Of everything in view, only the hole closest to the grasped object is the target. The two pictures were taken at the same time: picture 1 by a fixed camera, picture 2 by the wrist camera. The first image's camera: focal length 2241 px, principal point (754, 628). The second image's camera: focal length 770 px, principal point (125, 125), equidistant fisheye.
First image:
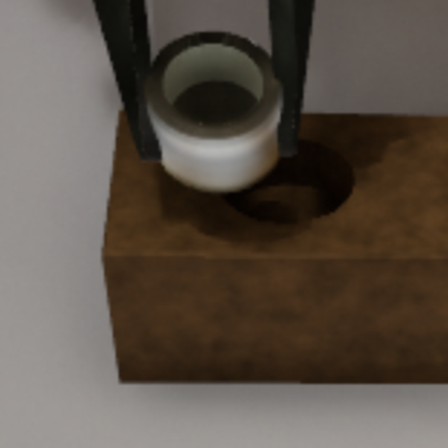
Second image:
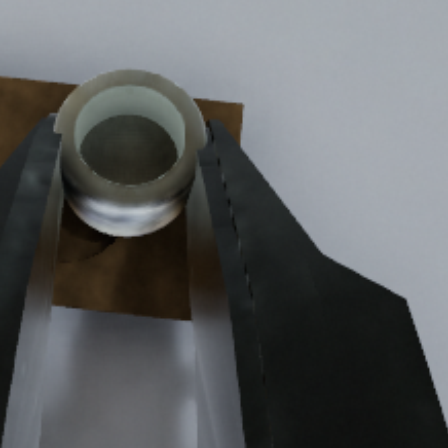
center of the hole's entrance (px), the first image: (286, 179)
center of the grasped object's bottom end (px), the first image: (220, 147)
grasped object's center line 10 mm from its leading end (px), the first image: (214, 93)
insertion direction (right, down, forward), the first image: [-0.11, 0.65, 0.75]
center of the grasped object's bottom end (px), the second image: (126, 178)
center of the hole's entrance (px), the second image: (65, 194)
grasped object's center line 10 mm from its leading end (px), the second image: (129, 140)
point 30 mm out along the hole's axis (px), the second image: (38, 171)
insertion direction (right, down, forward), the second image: [-0.01, 0.15, 0.99]
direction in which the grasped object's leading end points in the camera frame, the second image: [-0.03, 0.44, 0.90]
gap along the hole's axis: 6.2 mm
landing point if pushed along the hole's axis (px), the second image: (126, 183)
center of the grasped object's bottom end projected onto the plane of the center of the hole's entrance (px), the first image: (224, 190)
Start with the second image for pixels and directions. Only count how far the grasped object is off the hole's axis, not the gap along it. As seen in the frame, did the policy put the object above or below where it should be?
Above
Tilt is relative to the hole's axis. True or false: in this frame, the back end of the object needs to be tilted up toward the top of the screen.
False
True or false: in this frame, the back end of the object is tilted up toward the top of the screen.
True
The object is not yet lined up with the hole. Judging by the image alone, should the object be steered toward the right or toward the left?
Toward the left
